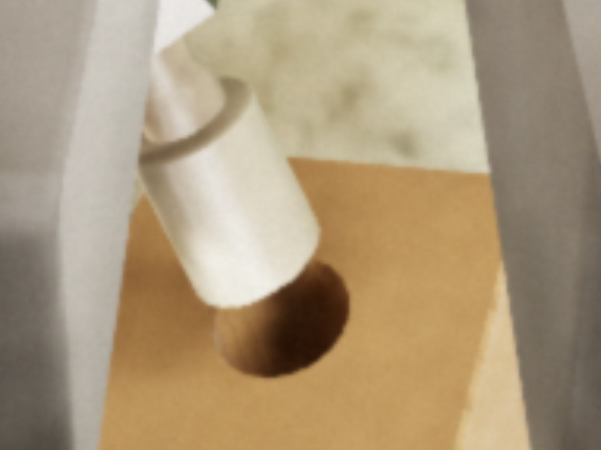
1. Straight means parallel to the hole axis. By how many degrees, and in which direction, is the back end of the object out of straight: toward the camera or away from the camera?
15°, away from the camera

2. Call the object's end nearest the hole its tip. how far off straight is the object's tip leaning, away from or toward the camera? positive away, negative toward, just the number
-15°

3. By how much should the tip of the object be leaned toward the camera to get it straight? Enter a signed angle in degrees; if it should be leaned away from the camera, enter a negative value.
-15°

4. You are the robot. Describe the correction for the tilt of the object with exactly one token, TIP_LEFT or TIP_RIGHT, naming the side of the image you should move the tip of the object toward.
TIP_LEFT

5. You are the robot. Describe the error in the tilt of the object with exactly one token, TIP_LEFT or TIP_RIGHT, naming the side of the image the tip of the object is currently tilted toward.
TIP_RIGHT

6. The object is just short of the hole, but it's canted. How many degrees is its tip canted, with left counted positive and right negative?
-7°
